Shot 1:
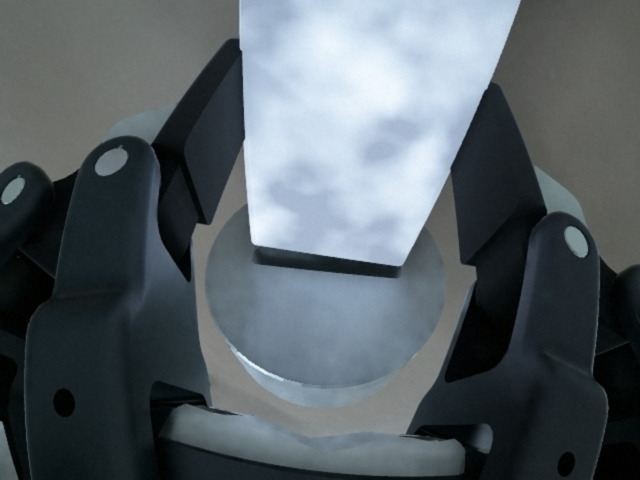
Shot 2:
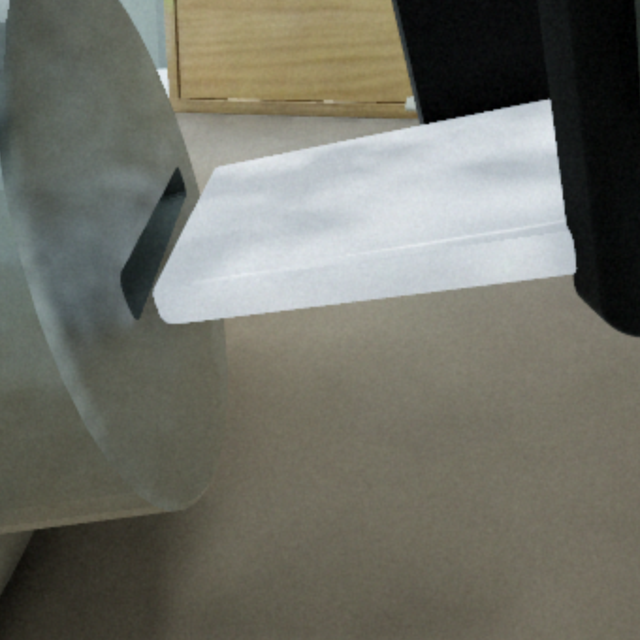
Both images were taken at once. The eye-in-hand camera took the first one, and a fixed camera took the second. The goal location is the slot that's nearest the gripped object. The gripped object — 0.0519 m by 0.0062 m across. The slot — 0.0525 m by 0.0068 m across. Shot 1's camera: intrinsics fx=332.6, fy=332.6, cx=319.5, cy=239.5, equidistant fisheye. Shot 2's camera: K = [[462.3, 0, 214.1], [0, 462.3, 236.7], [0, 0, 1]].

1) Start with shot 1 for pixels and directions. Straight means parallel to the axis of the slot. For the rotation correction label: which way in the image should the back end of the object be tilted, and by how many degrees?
Left, 5°
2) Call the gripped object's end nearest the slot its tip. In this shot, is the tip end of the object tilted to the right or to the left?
It's tilted to the left.
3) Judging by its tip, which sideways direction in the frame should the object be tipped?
Right
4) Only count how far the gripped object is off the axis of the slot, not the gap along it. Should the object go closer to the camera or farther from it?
Closer
